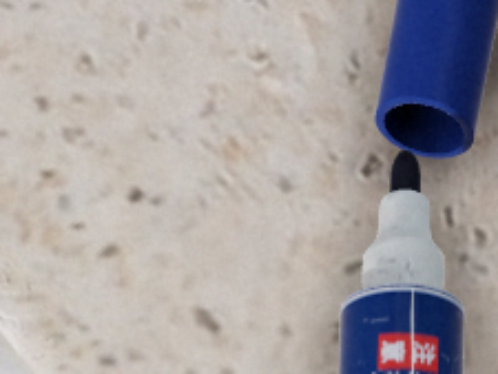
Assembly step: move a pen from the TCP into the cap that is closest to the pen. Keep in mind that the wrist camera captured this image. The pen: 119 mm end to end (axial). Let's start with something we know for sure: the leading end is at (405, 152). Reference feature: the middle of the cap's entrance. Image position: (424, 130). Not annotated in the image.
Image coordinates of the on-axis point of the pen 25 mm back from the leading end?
(402, 321)

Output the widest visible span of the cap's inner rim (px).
82 px

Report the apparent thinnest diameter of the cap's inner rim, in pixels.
46 px

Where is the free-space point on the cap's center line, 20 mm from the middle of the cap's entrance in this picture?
(397, 268)

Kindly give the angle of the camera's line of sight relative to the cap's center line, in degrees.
63 deg

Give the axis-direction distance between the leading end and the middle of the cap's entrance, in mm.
5.3 mm

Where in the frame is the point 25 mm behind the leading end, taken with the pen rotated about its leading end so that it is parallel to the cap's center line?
(372, 327)

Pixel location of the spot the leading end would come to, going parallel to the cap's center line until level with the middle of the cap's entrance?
(413, 112)

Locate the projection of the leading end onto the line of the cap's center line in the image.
(417, 168)

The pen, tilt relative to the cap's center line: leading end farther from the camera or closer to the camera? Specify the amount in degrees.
farther, 10 deg

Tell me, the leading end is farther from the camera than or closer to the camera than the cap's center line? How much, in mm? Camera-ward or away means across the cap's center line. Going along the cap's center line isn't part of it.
closer, 3.8 mm

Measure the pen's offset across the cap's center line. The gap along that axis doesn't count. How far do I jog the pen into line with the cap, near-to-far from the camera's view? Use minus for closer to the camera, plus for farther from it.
+3.8 mm

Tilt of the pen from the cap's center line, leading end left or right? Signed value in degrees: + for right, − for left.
-10
